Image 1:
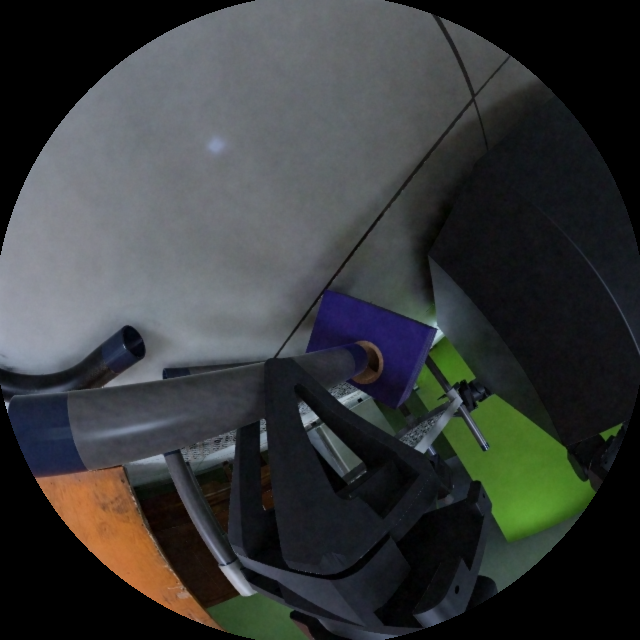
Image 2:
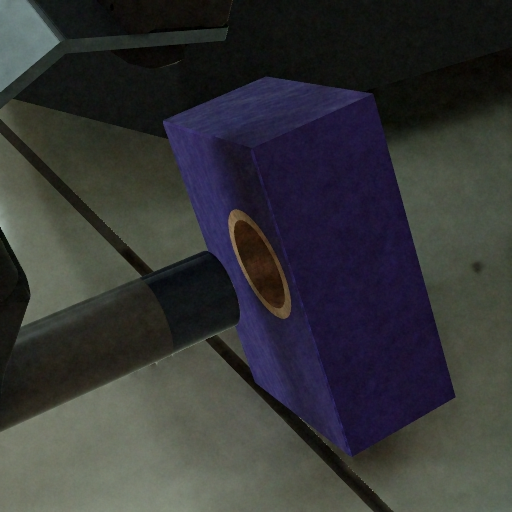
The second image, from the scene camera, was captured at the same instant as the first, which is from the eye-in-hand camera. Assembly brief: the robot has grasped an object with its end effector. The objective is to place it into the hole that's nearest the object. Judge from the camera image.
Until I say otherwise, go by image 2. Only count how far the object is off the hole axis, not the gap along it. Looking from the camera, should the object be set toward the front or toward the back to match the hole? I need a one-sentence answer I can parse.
It should be set toward the front.
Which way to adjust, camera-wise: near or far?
Near.
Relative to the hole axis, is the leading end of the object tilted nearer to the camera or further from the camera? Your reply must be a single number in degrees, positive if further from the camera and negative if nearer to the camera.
+4
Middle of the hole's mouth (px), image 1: (363, 362)
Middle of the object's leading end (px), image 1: (354, 358)
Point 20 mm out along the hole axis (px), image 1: (350, 365)
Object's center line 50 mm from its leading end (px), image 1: (314, 373)
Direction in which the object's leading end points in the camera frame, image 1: [0.58, -0.02, 0.82]
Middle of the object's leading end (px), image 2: (220, 288)
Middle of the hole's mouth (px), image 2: (258, 264)
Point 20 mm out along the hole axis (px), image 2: (199, 293)
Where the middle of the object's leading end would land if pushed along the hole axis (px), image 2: (256, 270)
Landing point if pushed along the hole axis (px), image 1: (361, 357)
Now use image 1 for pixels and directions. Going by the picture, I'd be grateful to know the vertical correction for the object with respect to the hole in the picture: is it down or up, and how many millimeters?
Down, 4.4 mm
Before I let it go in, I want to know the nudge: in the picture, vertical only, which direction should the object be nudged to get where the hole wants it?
Down
